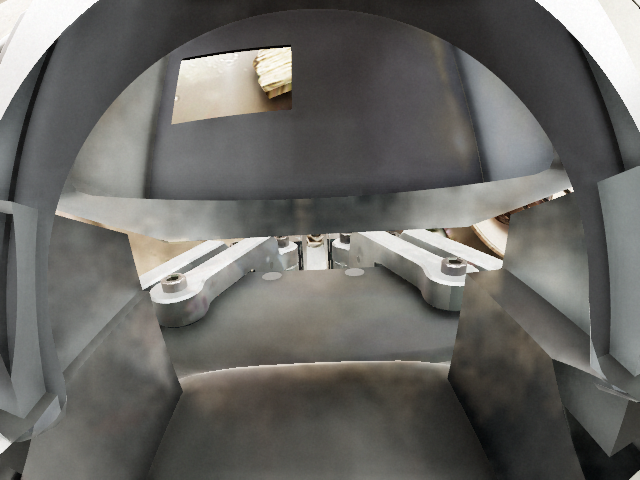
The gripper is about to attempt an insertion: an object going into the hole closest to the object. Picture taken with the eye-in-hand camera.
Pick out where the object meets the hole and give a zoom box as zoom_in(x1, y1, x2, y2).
zoom_in(250, 200, 350, 300)
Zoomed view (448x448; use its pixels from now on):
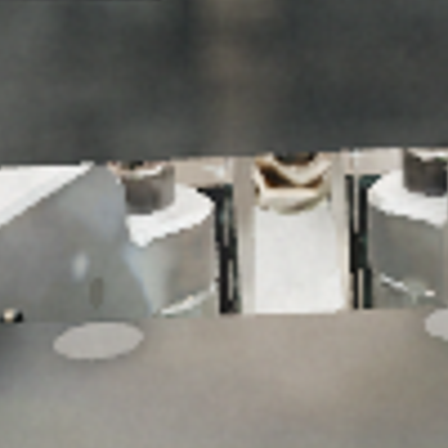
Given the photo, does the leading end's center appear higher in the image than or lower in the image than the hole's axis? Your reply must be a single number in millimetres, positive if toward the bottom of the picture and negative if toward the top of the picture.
-1.6
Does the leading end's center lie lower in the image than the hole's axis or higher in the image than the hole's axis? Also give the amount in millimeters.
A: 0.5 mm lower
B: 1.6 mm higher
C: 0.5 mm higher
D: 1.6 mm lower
B
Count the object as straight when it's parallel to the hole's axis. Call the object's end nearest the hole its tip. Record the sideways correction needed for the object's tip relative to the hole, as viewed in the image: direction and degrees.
Left, 9°
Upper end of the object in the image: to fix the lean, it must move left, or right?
right
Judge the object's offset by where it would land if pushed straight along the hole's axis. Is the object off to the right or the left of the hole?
It's off to the left.
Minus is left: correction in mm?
4.4 mm
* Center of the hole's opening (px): (283, 225)
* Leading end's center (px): (288, 156)
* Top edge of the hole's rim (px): (283, 160)
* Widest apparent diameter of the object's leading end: 121 px
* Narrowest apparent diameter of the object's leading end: 118 px
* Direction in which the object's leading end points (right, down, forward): [-0.09, 0.13, 0.99]
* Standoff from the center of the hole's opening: 20.6 mm
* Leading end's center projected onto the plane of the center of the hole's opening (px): (251, 211)
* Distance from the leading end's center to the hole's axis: 4.7 mm
